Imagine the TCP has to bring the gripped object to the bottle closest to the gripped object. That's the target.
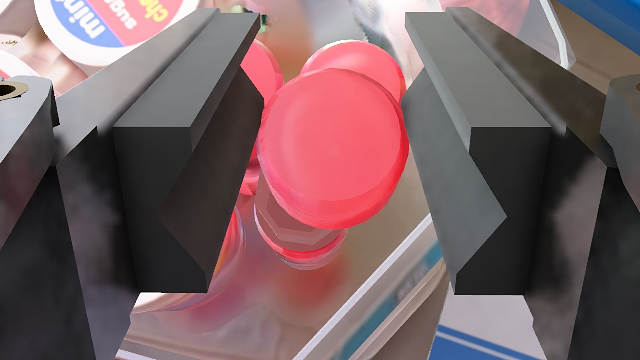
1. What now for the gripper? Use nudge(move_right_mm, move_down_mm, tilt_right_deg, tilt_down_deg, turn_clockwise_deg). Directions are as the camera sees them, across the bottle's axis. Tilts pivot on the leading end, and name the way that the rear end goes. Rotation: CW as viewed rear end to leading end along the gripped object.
nudge(-7.4, 2.1, 1, 3, 0)
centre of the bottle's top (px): [300, 192]
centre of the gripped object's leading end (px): [332, 162]
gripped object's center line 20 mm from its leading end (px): [332, 133]
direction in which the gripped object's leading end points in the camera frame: [0.02, 0.24, 0.97]

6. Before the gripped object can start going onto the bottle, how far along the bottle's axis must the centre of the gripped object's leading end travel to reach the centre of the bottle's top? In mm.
Can't tell exactly from nearly end-on: about 20 to 36 mm. A side view would help.
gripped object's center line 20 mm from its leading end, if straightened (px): [334, 137]
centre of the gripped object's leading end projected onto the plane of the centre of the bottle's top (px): [330, 183]
